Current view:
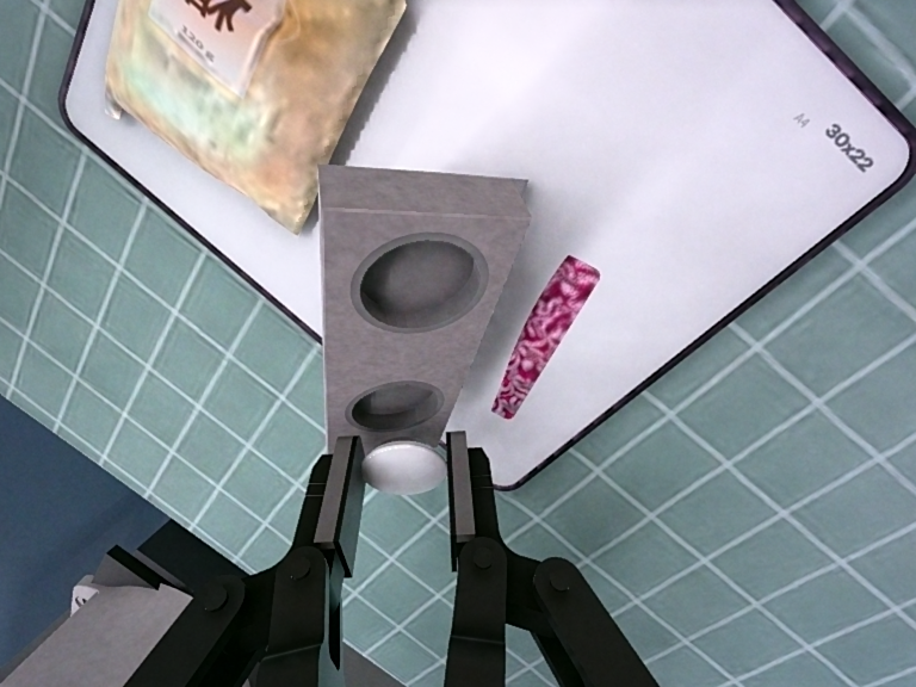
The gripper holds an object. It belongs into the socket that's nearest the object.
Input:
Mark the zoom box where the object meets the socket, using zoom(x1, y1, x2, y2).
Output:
zoom(300, 330, 470, 500)
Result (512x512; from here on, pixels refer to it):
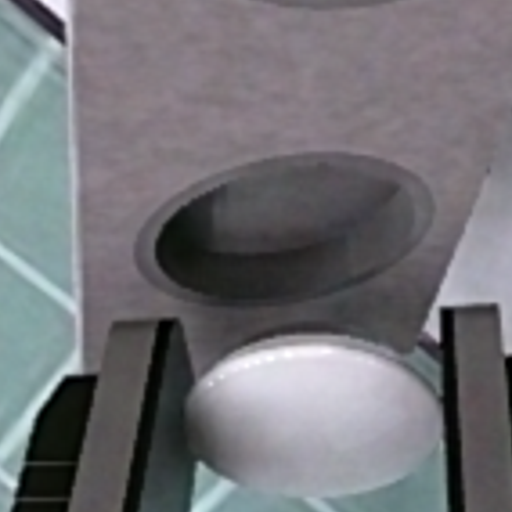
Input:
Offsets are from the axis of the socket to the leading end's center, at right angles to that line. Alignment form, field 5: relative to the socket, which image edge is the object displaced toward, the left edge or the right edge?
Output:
Right edge
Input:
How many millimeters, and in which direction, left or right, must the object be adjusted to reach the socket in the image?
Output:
0.6 mm, left
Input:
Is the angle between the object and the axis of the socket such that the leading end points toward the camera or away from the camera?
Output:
Away
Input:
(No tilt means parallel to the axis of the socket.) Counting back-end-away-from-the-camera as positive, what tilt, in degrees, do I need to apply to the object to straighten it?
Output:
12 degrees
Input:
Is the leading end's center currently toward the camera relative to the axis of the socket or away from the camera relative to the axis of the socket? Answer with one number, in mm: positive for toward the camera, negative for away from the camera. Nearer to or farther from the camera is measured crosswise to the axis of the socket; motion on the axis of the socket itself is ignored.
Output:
-8.6
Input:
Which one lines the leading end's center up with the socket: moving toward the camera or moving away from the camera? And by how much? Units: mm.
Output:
Toward, 8.6 mm
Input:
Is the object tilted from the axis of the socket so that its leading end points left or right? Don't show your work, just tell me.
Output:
Right
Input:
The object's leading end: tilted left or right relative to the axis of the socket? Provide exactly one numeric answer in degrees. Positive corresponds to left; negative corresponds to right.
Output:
-10
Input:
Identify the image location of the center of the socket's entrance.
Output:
(288,236)
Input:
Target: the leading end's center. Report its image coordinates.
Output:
(316,370)
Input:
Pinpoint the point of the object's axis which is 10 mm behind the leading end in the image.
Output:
(313,448)
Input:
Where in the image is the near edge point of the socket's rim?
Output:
(276,168)
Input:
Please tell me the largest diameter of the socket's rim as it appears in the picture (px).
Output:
265 px
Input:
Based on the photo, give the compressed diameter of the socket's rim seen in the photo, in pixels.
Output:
128 px
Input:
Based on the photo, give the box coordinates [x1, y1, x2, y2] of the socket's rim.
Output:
[154, 164, 416, 299]
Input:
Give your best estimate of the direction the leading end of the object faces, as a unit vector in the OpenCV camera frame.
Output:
[-0.05, -0.67, 0.74]
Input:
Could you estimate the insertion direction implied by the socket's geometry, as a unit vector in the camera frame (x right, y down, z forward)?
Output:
[-0.23, -0.78, 0.58]
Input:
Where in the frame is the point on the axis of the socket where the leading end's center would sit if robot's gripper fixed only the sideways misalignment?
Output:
(305,340)
